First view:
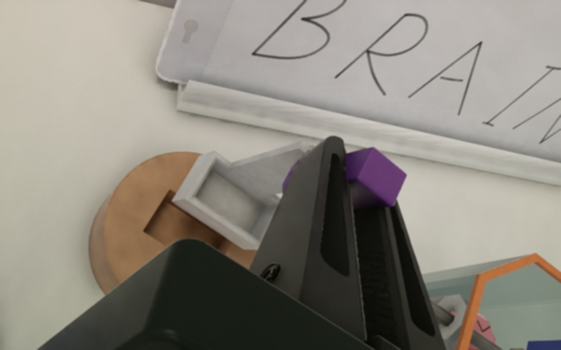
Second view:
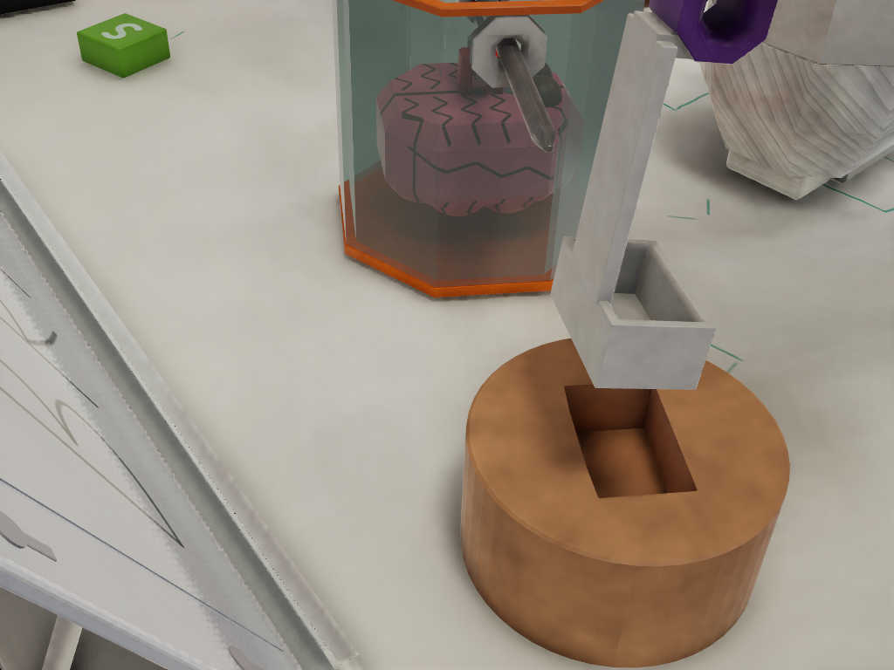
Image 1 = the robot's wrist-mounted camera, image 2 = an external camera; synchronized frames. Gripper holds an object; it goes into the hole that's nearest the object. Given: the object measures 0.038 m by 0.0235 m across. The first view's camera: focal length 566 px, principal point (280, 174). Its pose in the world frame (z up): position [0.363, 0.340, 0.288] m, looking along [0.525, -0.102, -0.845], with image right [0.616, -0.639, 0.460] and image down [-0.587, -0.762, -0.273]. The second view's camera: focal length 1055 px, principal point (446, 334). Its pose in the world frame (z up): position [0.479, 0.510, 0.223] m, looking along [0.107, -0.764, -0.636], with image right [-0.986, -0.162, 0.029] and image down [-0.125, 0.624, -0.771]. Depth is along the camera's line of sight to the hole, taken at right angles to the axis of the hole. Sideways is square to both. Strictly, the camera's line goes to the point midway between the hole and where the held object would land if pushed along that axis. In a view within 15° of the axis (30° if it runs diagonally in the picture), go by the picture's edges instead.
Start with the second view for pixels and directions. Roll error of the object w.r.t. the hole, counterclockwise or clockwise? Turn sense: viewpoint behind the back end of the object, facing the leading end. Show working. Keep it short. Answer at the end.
Across its leading end, its midline runs from (570, 338) to (666, 341)
Matched to the hole, that would run from (570, 337) to (667, 342)
So it's rolled about 2° counterclockwise
Answer: Counterclockwise

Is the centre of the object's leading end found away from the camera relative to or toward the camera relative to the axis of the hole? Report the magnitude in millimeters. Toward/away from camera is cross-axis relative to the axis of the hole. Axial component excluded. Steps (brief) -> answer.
The second view: leading end at (619, 340), hole at (626, 435)
The first view: leading end at (222, 203), hole at (191, 232)
Let g be the gap along the axis, d the offset away from the second view's camera, and s the offset to the right in the second view
s ≈ -5.7 mm
In the second view it looks 20.8 mm out along the axis: 0.72 g + 0.69 d + 0.01 s = 20.8
In the first view it looks -4.3 mm across the axis (down is positive): 0.99 d + 0.13 s = -4.3
Solving: g = 32.4 mm, d = -3.6 mm
Answer: Toward, 3.6 mm

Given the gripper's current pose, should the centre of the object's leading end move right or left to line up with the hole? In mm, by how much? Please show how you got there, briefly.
Leading end at (619, 340), hole at (626, 435)
Gap along the axis ≈ 32.4 mm
Pushed straight in, it lands at (601, 441)
Its miss has a component of 23.3 px left
Scale that way ≈ 4.12 px/mm
Offset = 23.3 / 4.12 = 5.7 mm
Answer: Right, 5.7 mm

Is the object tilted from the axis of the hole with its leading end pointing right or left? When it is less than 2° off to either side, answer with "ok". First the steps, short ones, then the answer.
Leading end at (619, 340)
50 mm back along its center line: (675, 132)
If it were straight, that would be at (652, 143)
The difference has a component of 20.5 px right
At about 5.12 px/mm, that's 20.5 / 5.12 = 4.0 mm
Its back end leans asin(4.0 / 50) = 5° that way, so its leading end points left
Answer: Left

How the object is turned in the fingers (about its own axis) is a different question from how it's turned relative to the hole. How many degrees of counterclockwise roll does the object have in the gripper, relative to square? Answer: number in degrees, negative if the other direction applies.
-1

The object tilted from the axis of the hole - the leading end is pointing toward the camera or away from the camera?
Toward

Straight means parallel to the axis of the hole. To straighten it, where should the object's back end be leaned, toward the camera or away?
It should be leaned toward the camera.

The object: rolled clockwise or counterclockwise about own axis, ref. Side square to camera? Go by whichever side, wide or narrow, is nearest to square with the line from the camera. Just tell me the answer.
Counterclockwise

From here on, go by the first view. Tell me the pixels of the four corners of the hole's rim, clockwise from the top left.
(170, 188), (237, 233), (213, 276), (142, 231)

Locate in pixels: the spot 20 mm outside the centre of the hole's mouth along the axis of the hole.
(206, 223)

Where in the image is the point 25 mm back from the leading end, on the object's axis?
(247, 198)

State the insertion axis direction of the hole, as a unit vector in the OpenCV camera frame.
[-0.46, 0.27, 0.84]

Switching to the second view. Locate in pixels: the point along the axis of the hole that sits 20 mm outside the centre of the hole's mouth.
(637, 375)

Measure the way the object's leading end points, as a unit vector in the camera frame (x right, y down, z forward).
[-0.14, 0.84, 0.53]

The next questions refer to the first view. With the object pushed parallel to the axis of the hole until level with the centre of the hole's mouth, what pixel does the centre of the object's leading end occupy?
(196, 219)

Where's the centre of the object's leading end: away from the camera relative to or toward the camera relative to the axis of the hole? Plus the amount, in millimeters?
Away, 5.2 mm
